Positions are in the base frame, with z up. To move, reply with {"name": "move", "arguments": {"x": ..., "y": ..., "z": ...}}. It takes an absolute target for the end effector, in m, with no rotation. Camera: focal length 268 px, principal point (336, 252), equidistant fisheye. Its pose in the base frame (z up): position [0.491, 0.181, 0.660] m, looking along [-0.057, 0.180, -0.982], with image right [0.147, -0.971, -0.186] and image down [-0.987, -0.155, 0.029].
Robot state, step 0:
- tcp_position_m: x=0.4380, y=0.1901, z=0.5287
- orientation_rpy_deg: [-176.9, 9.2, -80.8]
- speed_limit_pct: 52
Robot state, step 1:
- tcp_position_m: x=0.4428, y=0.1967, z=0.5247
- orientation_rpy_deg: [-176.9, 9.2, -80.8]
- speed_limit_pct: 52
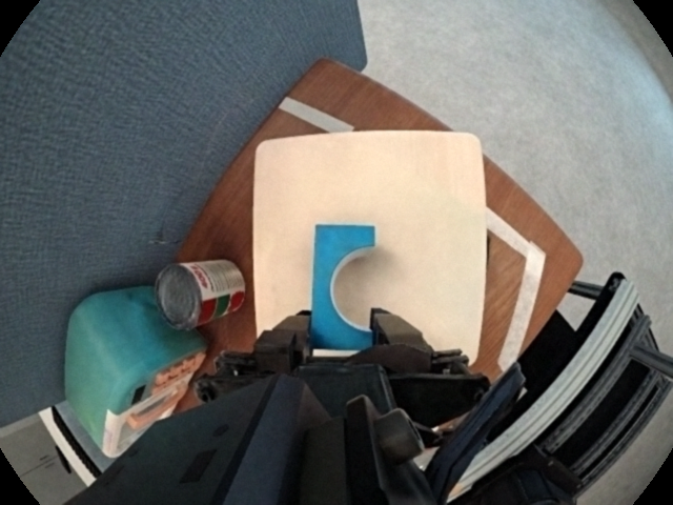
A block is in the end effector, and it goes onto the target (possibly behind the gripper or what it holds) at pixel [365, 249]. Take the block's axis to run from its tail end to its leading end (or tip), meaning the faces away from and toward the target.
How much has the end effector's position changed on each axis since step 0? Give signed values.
x=0.0048, y=0.0066, z=-0.0040

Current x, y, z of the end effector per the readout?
x=0.4428, y=0.1967, z=0.5247
